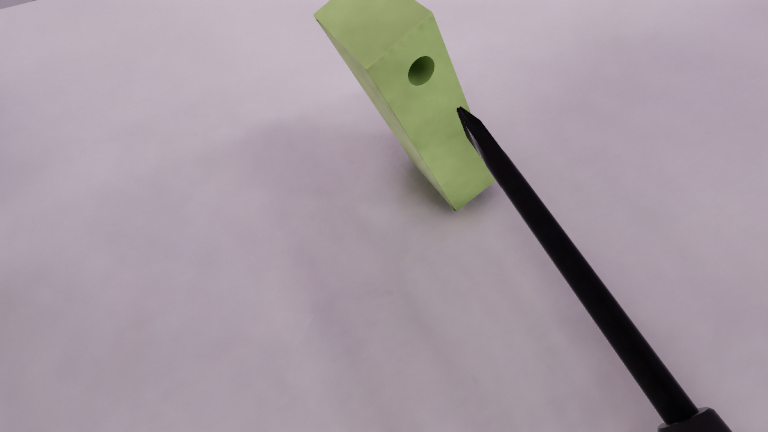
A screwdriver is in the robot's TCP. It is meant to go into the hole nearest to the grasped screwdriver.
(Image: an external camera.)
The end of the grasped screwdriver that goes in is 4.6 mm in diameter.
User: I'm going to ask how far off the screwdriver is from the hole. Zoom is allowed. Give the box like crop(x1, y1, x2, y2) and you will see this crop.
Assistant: crop(350, 20, 560, 230)
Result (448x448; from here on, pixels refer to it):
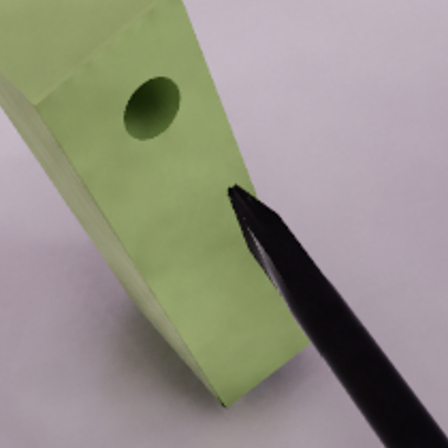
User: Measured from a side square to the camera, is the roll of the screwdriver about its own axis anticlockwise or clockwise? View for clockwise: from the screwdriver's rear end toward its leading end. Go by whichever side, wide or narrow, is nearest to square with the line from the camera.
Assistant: clockwise
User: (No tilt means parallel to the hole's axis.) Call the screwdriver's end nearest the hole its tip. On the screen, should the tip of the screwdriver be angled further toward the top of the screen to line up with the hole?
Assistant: No
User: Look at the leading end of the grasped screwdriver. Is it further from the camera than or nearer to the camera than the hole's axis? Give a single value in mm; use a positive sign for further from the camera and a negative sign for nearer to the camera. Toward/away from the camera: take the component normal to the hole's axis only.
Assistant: 4.1
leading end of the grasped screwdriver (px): (232, 189)
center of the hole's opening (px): (152, 109)
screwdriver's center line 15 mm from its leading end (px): (305, 290)
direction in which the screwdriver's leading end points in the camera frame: [-0.36, -0.78, 0.51]
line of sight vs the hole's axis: 43 deg
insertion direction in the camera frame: [-0.46, -0.67, 0.59]
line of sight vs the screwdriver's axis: 52 deg
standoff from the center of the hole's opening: 12.6 mm
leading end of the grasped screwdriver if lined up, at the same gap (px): (217, 166)
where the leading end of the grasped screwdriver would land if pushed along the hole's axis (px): (168, 133)
